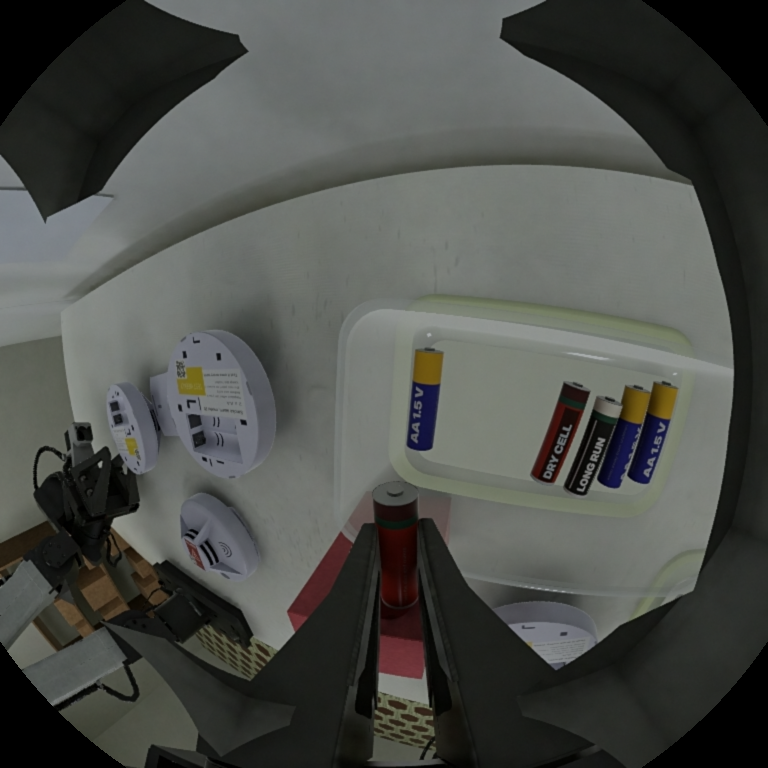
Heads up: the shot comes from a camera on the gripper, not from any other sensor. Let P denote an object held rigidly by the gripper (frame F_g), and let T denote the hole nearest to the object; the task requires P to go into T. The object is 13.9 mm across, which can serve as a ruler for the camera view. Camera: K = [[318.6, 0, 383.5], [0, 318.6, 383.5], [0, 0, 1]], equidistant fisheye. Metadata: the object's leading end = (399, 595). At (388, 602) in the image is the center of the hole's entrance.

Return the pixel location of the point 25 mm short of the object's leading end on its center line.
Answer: (398, 550)
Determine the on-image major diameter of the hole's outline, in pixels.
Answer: 45
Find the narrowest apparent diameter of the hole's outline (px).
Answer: 32
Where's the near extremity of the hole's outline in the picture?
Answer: (389, 619)
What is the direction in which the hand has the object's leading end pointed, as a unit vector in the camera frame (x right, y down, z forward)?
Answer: [0.05, 0.97, 0.22]
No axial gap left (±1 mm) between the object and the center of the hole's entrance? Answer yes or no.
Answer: Yes
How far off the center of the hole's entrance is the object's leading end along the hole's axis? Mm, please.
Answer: 1 mm
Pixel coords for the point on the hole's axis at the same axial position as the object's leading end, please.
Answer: (388, 601)
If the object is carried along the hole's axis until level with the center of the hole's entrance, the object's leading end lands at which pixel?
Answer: (400, 597)
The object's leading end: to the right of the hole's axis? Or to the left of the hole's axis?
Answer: Right
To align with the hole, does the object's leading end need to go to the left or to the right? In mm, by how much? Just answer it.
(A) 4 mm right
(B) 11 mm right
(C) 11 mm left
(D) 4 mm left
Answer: D
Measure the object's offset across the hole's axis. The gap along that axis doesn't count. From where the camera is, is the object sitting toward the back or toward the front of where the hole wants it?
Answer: back
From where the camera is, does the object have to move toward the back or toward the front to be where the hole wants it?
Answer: front
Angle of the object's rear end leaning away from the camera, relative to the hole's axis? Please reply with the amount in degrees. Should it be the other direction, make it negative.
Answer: -1
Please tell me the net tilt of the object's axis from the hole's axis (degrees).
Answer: 1
